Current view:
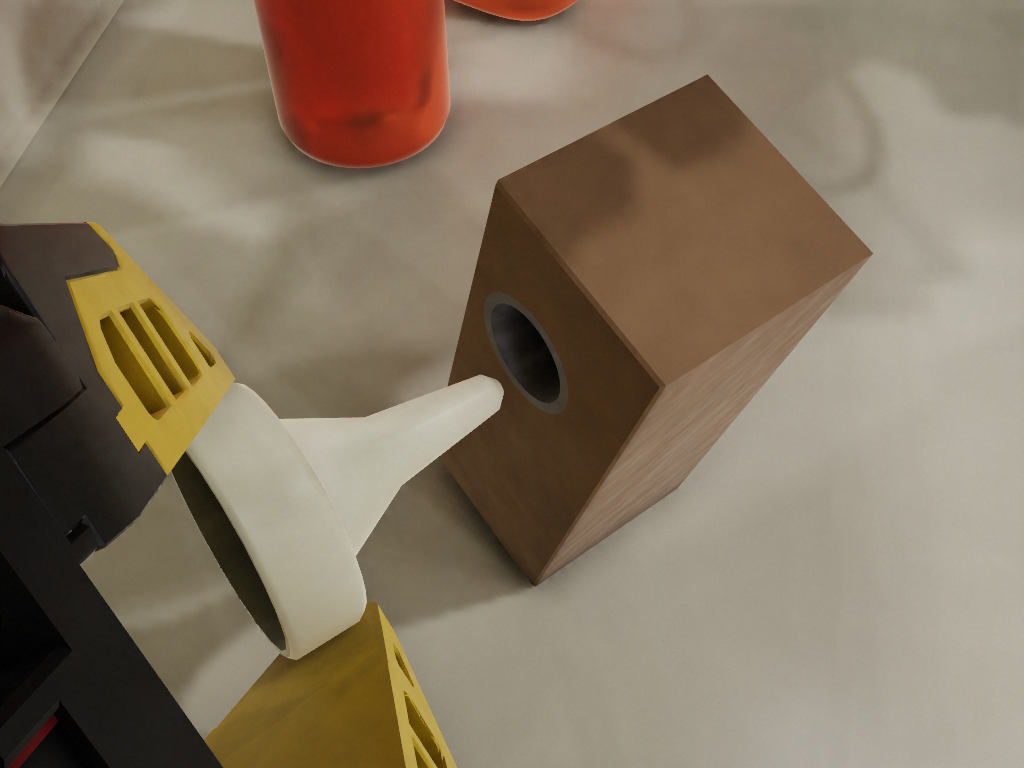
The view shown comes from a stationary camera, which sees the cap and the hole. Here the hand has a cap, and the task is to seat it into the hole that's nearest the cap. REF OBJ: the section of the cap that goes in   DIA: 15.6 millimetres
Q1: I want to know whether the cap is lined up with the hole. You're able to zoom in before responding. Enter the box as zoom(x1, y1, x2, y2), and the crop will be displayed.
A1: zoom(60, 220, 600, 760)
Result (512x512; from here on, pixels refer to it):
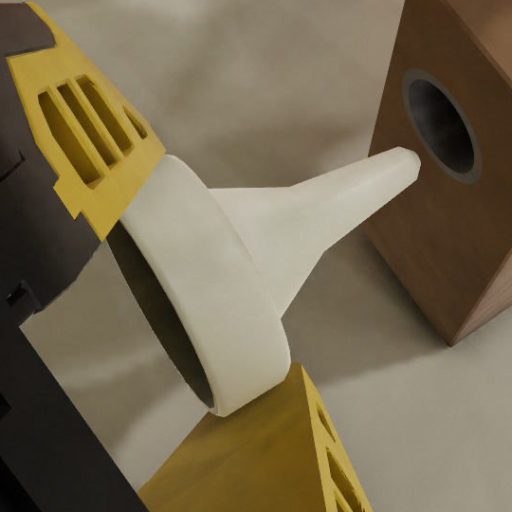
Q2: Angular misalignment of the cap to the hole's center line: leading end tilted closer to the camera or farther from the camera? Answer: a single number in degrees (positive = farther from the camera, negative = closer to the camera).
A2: +1
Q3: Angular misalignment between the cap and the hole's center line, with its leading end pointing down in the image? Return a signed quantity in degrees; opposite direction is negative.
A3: +1
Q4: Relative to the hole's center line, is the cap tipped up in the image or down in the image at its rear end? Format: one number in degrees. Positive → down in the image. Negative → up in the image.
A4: -1
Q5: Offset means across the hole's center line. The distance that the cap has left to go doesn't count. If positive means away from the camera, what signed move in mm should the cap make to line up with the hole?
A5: +3.0 mm
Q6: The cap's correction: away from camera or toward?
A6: Away from the camera.
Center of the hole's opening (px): (440, 126)
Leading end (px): (415, 158)
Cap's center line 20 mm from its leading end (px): (316, 213)
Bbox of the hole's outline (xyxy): [408, 79, 473, 173]
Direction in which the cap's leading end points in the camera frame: [0.80, -0.45, 0.40]
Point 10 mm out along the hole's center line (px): (394, 153)
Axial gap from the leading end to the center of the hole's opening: 8.3 mm
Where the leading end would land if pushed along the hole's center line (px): (453, 135)
